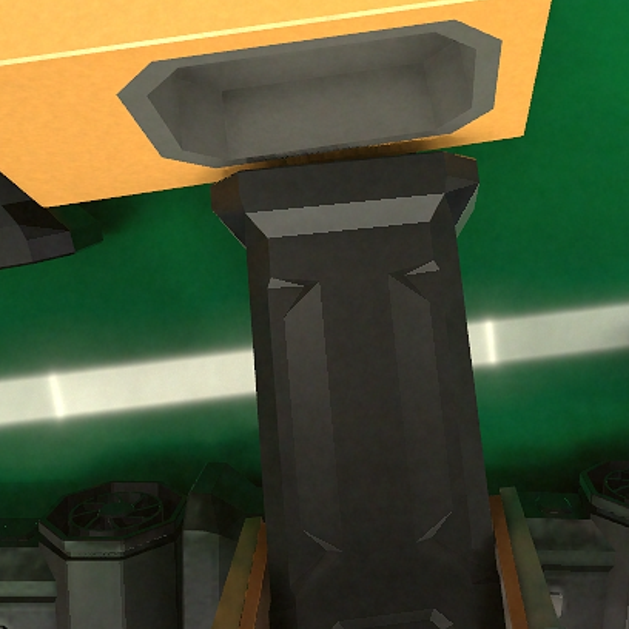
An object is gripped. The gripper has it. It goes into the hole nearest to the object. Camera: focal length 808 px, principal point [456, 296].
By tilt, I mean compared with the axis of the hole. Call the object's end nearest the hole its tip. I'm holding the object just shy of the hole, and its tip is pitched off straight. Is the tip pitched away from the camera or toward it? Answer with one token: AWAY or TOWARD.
TOWARD
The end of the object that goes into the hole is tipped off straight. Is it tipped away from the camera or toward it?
toward
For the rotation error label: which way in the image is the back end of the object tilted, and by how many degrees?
Left, 3°
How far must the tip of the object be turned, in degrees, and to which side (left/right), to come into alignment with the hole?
3 degrees, left
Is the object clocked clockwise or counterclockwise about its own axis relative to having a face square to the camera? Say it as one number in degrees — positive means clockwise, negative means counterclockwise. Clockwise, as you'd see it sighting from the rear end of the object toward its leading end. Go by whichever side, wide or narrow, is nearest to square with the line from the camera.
-3
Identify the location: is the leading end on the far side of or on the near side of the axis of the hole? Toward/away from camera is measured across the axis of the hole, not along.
Far side
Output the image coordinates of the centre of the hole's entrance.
[321, 102]
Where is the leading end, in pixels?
[348, 185]
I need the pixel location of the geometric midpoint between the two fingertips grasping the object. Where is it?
[385, 532]
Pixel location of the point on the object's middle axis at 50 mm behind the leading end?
[368, 386]
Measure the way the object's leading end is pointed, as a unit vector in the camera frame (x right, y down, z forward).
[-0.12, -0.97, 0.19]
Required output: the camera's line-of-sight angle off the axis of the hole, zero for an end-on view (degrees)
59 deg
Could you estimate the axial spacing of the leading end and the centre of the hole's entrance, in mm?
4.0 mm
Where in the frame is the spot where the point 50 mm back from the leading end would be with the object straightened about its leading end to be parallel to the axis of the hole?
[377, 381]
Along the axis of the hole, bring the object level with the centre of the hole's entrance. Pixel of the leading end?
[346, 171]
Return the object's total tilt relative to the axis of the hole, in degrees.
6 deg
